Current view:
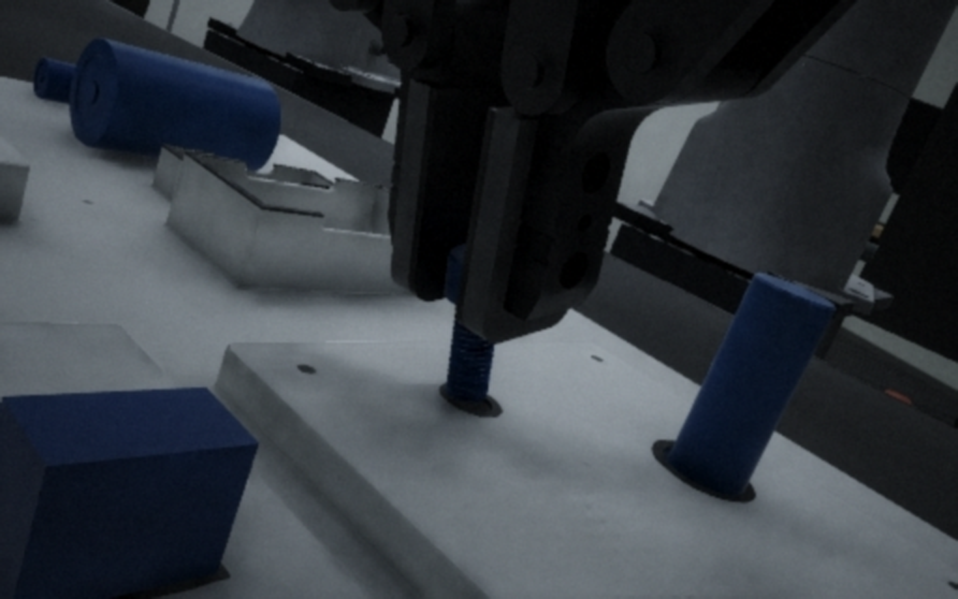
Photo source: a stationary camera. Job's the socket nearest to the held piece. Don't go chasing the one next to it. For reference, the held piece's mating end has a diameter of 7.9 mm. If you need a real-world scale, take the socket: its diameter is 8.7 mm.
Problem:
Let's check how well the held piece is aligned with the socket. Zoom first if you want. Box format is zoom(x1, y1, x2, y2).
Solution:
zoom(390, 270, 580, 460)
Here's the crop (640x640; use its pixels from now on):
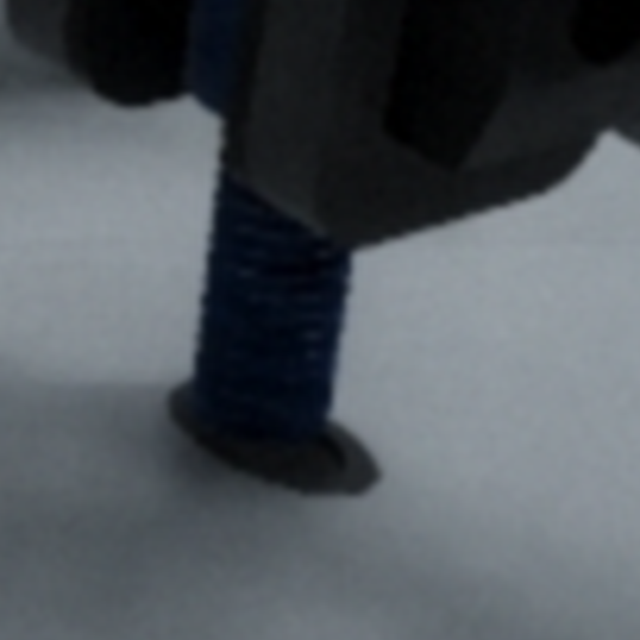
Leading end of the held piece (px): (259, 412)
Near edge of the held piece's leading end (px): (247, 450)
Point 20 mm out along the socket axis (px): (399, 115)
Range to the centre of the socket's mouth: 16.3 cm
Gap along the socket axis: 1 mm
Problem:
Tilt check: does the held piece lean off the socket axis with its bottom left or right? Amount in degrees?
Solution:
Right, 12 deg
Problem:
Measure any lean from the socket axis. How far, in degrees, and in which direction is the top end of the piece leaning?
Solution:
12° to the left
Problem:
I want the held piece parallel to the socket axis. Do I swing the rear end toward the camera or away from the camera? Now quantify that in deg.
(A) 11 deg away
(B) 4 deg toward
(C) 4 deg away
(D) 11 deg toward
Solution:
A
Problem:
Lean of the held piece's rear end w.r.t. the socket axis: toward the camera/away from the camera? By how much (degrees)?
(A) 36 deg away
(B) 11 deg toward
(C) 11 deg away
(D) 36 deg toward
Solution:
B
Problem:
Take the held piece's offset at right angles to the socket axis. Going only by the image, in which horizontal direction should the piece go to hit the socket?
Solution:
Rightward
